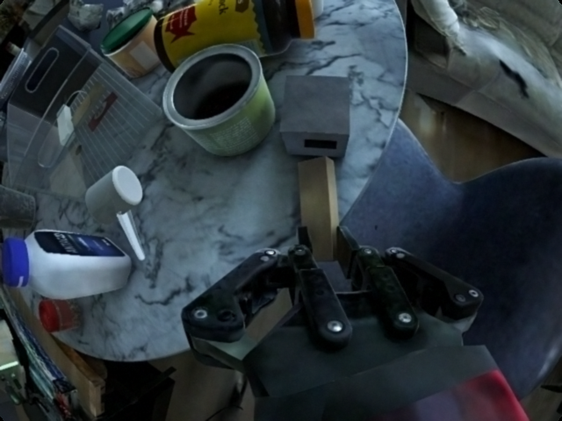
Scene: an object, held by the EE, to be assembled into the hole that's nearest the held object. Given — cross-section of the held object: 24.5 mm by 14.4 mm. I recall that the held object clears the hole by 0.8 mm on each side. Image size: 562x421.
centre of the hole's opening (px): [320, 144]
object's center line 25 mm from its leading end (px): [318, 193]
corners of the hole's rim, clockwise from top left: [302, 139], [337, 141], [336, 149], [304, 147]

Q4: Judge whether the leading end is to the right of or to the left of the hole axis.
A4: left
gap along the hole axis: 13.6 mm

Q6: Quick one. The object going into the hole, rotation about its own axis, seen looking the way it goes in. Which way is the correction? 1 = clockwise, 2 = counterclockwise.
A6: 1

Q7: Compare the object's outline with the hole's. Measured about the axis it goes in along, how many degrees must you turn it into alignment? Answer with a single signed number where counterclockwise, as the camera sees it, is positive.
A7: -27 degrees
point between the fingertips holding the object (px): [319, 237]
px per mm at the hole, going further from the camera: 0.5
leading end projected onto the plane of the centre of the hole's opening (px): [316, 145]
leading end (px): [315, 161]

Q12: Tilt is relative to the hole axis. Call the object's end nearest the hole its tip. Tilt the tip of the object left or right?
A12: Right

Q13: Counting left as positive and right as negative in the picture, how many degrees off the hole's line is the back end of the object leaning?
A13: -8°
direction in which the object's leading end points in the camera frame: [-0.04, -0.99, 0.13]
